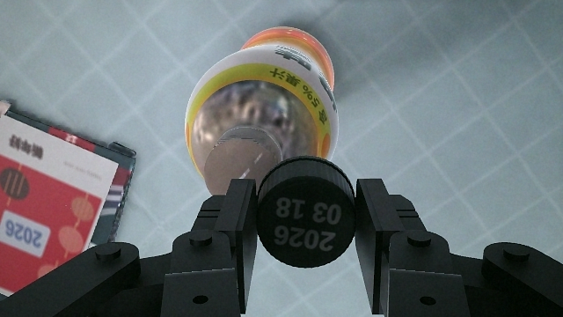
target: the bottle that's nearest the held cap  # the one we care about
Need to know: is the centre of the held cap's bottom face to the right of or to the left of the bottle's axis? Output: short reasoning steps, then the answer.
Leading end at (305, 201), bottle at (240, 175)
Gap along the axis ≈ 12.5 mm
Pushed straight on, it lands at (306, 187)
Its miss has a component of 67.3 px to the right
Scale that way ≈ 3.01 px/mm
Offset = 67.3 / 3.01 = 22.4 mm
=> right

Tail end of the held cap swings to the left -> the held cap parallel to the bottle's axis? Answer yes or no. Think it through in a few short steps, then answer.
Leading end at (305, 201)
10 mm back along its center line: (306, 215)
If it were straight, that would be at (304, 215)
The difference has a component of 1.5 px to the right
At about 3.42 px/mm, that's 1.5 / 3.42 = 0.4 mm
Its tail end leans asin(0.4 / 10) = 2° that way, so its leading end points to the left
=> yes

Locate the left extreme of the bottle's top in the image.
(203, 166)

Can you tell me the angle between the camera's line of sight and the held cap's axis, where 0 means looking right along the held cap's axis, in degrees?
23°
